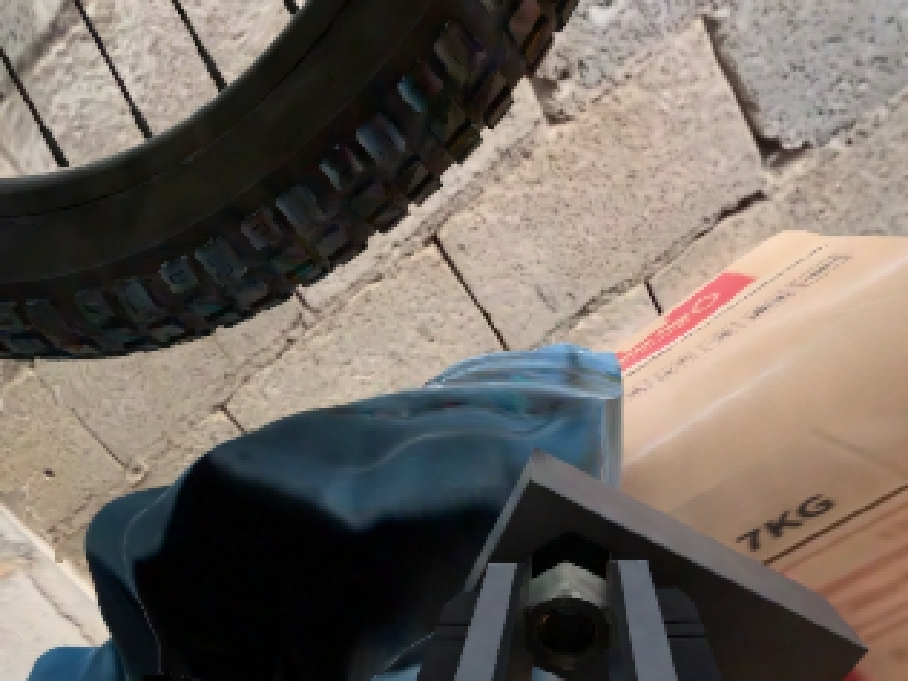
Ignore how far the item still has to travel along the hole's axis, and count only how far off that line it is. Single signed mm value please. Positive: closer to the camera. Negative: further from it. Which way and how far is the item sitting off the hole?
1.7

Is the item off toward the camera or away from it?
toward

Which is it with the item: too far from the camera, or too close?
Too close to the camera, 1.7 mm.
